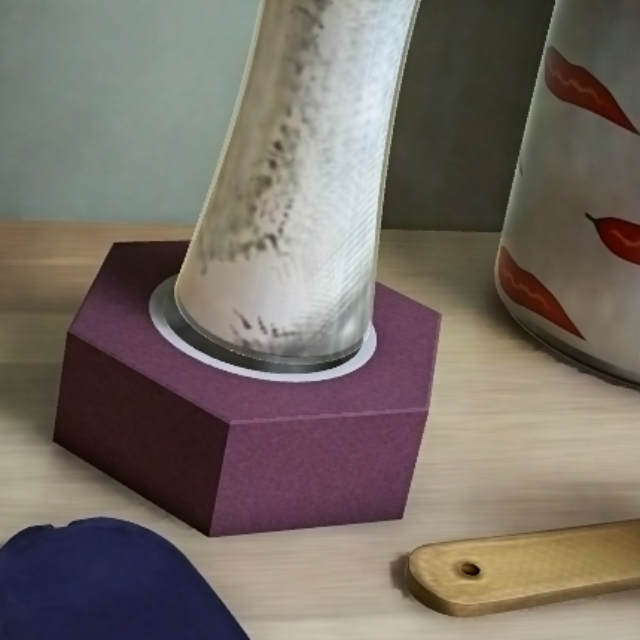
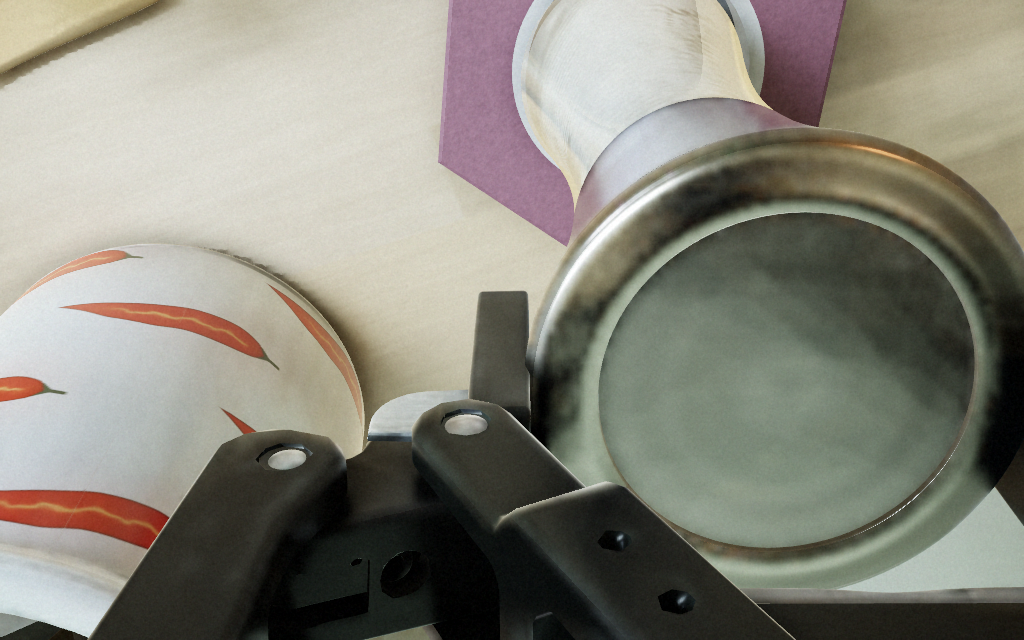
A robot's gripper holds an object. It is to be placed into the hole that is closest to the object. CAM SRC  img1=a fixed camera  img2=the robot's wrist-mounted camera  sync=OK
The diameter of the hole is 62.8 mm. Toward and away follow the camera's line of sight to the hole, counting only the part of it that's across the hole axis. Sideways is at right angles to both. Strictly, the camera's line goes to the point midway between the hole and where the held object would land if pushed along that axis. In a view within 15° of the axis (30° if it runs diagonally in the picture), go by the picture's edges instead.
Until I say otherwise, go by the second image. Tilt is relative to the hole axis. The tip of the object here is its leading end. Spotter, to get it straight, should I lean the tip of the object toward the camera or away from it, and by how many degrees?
Toward the camera, 3.3°
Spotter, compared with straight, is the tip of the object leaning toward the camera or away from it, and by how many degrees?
Away from the camera, 3.3°
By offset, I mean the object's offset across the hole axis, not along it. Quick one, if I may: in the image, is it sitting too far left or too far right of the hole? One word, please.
left
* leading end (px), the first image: (272, 308)
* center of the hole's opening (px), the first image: (263, 320)
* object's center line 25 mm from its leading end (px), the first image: (288, 239)
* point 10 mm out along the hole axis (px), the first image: (268, 292)
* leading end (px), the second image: (631, 80)
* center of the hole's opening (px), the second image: (638, 72)
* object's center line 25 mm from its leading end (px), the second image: (641, 100)
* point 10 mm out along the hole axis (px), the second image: (642, 82)
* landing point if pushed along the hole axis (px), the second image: (630, 76)
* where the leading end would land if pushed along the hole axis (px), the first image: (270, 319)
